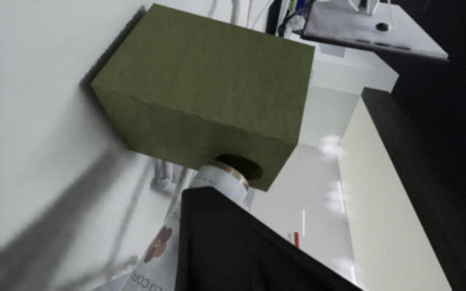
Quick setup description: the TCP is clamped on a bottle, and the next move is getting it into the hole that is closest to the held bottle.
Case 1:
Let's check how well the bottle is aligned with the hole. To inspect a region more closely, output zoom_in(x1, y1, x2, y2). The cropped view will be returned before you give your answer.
zoom_in(70, 51, 310, 291)
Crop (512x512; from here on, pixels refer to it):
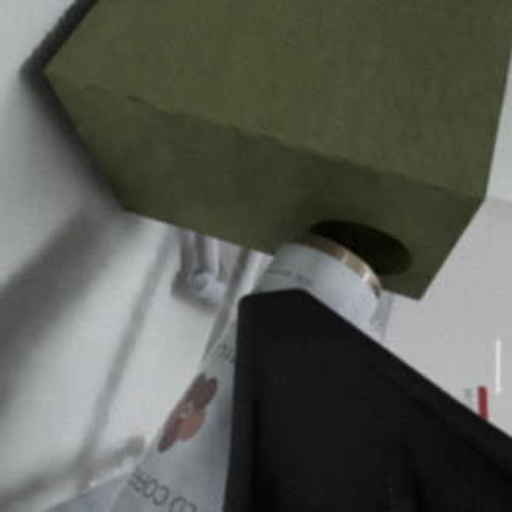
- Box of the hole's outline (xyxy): [306, 220, 412, 275]
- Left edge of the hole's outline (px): (307, 233)
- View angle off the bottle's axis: 67 degrees
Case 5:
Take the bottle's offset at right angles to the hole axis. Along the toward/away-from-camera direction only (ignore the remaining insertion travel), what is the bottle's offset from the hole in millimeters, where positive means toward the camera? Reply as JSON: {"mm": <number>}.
{"mm": 2}
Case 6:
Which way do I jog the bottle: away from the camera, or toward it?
away
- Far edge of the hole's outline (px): (352, 269)
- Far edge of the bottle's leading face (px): (329, 284)
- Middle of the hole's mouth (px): (359, 249)
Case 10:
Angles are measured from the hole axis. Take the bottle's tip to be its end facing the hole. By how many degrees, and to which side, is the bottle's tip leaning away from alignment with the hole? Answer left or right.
12 degrees, right
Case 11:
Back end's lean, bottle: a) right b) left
b
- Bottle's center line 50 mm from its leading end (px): (196, 499)
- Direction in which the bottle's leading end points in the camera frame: [0.46, -0.74, 0.49]
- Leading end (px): (335, 265)
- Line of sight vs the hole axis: 65 degrees
